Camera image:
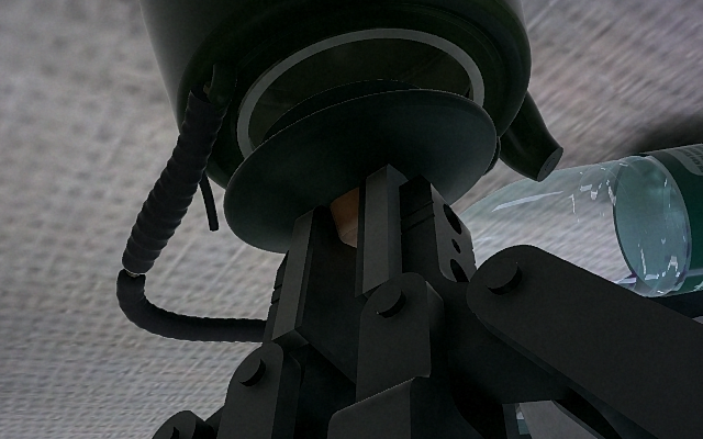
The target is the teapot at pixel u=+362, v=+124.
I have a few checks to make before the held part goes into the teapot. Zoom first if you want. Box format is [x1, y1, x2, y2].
[90, 0, 520, 430]
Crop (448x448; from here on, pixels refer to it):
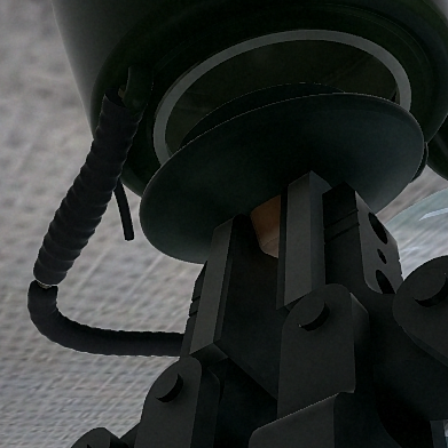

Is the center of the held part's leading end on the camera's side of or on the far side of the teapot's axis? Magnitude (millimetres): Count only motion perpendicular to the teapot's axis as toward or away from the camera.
Camera's side, 4 mm

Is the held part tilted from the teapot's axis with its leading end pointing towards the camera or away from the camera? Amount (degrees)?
Towards, 6°

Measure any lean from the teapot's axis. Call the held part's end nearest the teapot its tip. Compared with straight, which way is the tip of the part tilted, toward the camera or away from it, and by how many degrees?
Toward the camera, 6°

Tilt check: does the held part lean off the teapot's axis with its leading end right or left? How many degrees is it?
Left, 5°

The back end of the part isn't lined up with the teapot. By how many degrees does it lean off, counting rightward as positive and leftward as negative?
+5°
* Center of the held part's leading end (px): [268, 145]
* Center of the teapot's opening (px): [284, 129]
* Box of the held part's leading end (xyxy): [173, 81, 360, 197]
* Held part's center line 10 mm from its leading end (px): [282, 183]
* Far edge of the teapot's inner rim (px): [299, 193]
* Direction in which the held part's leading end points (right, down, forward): [-0.28, -0.86, 0.42]
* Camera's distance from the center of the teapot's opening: 16.9 cm
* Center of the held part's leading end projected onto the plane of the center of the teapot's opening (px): [263, 121]
